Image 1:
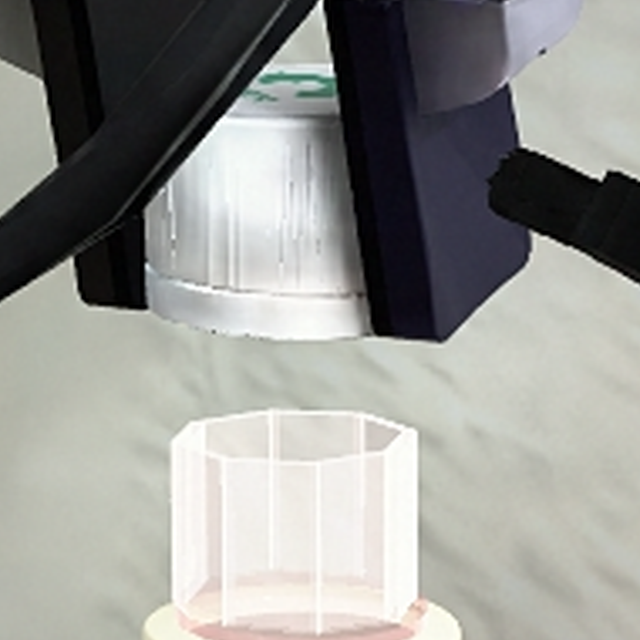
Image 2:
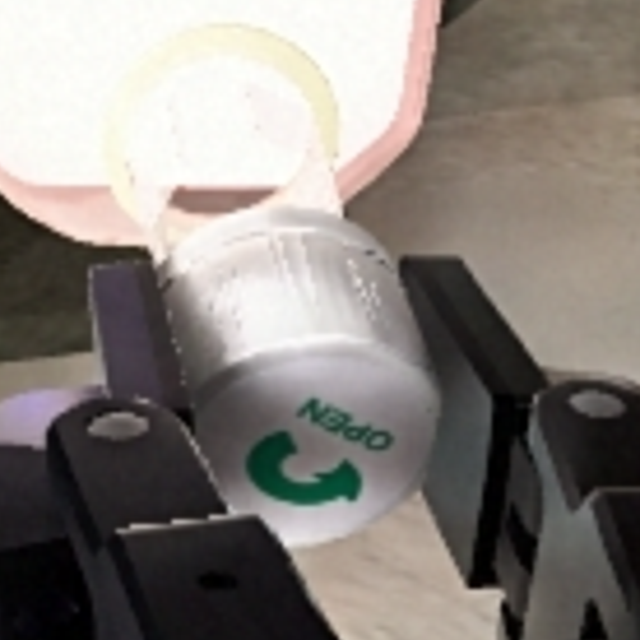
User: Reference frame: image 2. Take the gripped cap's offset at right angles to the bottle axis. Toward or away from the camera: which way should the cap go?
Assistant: Toward the camera
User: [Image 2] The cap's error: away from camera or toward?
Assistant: Away from the camera.
